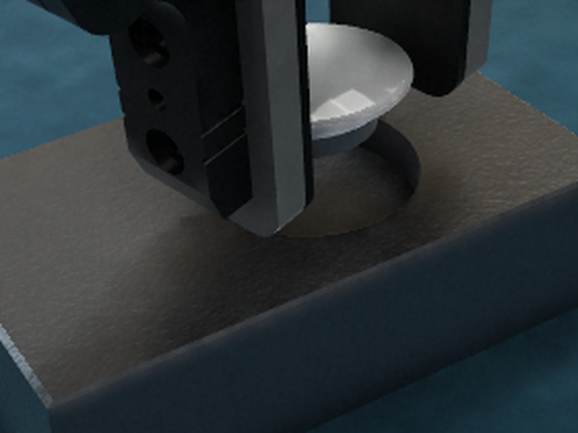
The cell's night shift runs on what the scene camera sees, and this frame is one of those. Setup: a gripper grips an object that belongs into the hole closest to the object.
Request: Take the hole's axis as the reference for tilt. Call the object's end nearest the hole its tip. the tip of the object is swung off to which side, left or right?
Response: right

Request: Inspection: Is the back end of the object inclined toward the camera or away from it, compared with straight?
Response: The back end is inclined 3° away from the camera.

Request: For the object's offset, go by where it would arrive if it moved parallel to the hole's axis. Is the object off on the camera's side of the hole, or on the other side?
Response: the camera's side

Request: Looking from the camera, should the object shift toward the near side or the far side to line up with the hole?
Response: Far side
